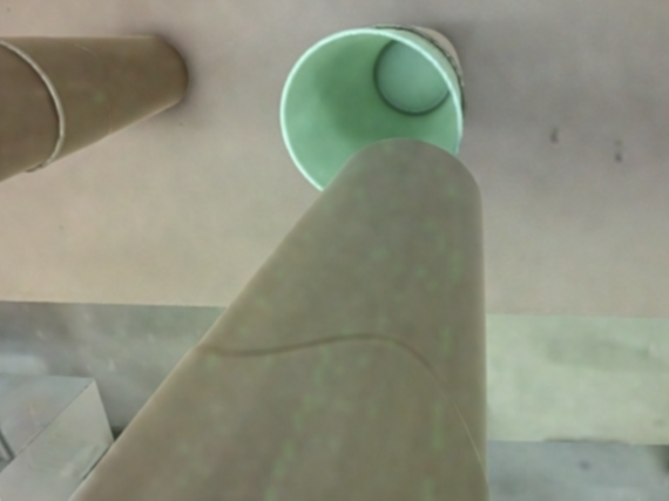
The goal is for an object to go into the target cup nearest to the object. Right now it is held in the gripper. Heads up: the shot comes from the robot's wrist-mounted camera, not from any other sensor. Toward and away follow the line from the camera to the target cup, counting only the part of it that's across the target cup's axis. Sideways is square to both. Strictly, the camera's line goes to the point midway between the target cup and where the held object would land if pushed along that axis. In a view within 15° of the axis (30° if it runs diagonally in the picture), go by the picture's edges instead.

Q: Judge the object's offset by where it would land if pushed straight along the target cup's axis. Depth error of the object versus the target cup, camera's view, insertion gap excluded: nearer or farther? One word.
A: farther
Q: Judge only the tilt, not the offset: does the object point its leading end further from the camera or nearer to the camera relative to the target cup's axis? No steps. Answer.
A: nearer
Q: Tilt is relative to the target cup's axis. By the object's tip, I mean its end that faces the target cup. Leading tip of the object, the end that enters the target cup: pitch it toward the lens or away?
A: Away
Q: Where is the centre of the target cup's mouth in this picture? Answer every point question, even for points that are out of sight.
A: (368, 125)
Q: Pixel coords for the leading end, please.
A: (408, 203)
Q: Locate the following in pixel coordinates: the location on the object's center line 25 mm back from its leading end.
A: (396, 237)
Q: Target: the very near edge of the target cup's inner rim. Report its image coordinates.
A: (410, 46)
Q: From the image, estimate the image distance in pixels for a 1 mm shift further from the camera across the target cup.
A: 2.0
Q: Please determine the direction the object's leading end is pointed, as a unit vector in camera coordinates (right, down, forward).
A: [0.17, -0.48, 0.86]
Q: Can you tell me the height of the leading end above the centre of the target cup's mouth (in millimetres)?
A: 24
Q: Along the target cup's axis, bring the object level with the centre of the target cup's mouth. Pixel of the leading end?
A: (415, 183)
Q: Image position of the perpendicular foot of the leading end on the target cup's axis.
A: (356, 138)
